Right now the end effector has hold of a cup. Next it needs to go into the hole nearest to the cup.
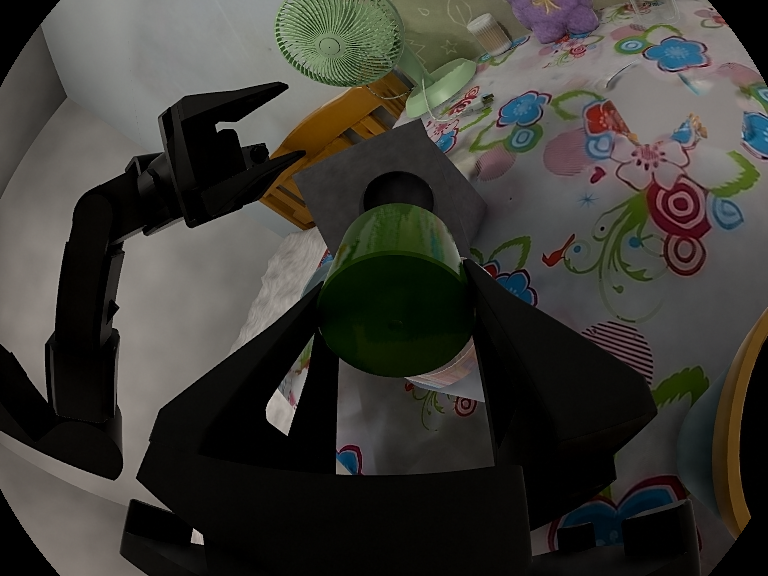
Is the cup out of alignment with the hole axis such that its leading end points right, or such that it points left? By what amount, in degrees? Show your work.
Leading end at (398, 259)
30 mm back along its center line: (396, 298)
If it were straight, that would be at (397, 291)
The difference has a component of 0.8 px left
At about 2.83 px/mm, that's 0.8 / 2.83 = 0.3 mm
Its tail end leans asin(0.3 / 30) = 1° that way, so its leading end points right
Answer: 1 degree right

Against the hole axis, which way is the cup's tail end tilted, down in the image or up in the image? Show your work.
Leading end at (398, 259)
30 mm back along its center line: (396, 298)
If it were straight, that would be at (397, 291)
The difference has a component of 7.0 px down in the image
At about 2.49 px/mm, that's 7.0 / 2.49 = 2.8 mm
Its tail end leans asin(2.8 / 30) = 5° that way, so its leading end points up in the image
Answer: down

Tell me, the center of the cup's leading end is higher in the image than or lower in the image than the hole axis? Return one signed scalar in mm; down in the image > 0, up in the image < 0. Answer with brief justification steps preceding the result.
Leading end at (398, 259), hole at (398, 210)
Gap along the axis ≈ 71.3 mm
Pushed straight in, it lands at (398, 220)
Its miss has a component of 9.8 px down in the image
Scale that way ≈ 1.46 px/mm
Offset = 9.8 / 1.46 = 6.7 mm
Answer: 6.7
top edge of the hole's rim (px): (398, 171)
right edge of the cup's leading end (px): (456, 261)
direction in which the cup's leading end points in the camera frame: [0.06, -0.54, 0.84]
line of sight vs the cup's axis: 27 degrees
